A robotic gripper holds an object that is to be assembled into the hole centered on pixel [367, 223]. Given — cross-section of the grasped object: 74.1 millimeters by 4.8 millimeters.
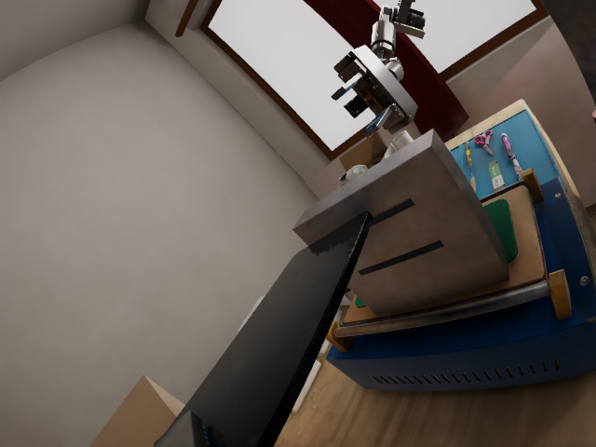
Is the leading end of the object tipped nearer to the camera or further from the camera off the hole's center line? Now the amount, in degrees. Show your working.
If it were straight, the object would be seen about 47° from end-on
It's seen about 36° from end-on
Its rear end leans 47 - 36 = 11° nearer to the camera, so its leading end points further from the camera
So: Further, 11°

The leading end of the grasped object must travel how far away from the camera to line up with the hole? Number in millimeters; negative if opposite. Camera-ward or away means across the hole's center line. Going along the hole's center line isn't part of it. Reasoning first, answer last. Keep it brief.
Leading end at x=331, y=235, hole at x=367, y=223
Gap along the axis ≈ 8.3 mm
Pushed straight in, it lands at x=335, y=228
Its miss has a component of 18.1 px further from the camera
Scale that way ≈ 1.05 px/mm
Offset = 18.1 / 1.05 = 17.2 mm
So: -17.2

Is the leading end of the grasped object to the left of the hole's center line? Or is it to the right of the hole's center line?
Left
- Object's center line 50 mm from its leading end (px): x=305, y=280
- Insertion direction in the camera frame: [0.43, -0.61, 0.67]
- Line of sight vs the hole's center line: 41°
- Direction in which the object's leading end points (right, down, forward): [0.38, -0.48, 0.79]
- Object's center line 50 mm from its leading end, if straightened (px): x=300, y=288
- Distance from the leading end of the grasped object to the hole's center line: 25.4 mm
